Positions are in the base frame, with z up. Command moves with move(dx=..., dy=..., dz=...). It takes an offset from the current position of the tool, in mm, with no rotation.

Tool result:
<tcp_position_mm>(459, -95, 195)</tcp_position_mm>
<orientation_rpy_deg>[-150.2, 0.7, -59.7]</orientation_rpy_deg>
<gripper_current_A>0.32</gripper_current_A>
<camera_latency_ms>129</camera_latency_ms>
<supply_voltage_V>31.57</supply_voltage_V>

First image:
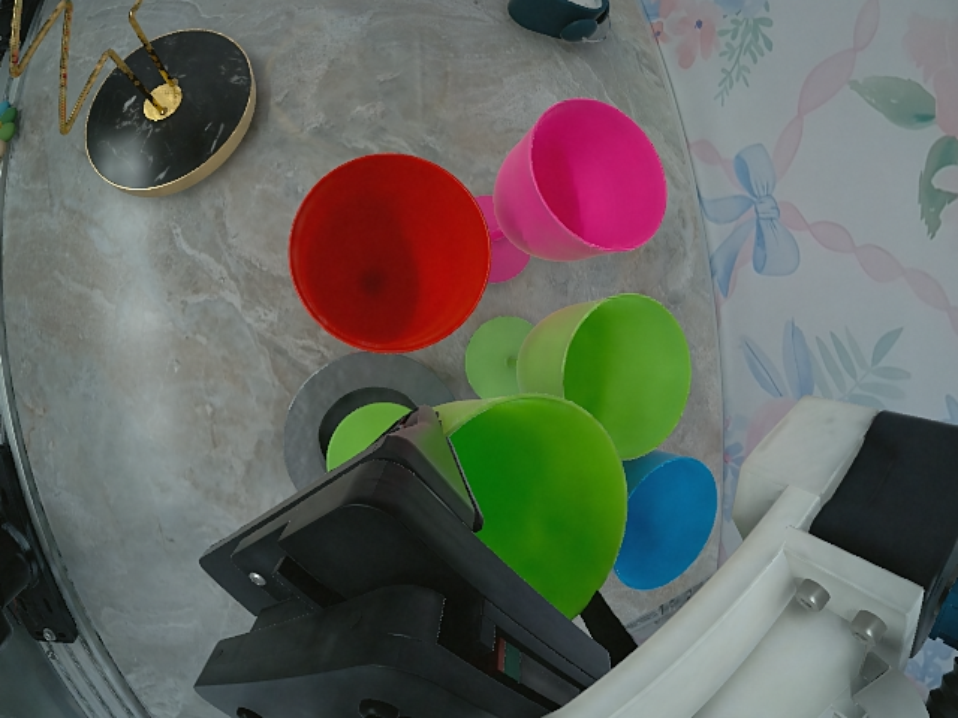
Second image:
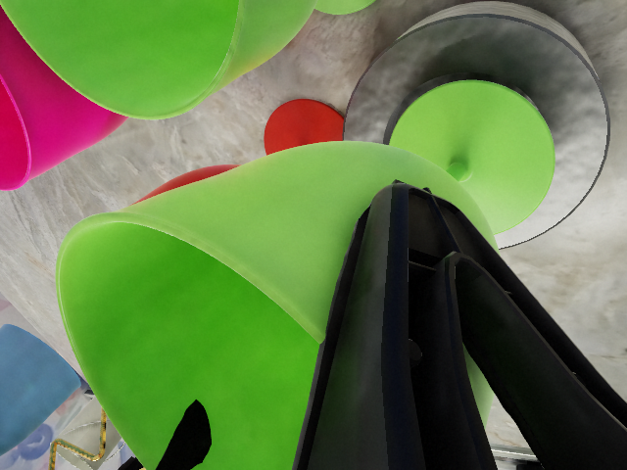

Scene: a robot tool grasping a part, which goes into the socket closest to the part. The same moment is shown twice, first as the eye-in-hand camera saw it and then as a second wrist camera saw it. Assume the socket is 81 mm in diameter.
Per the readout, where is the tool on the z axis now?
195
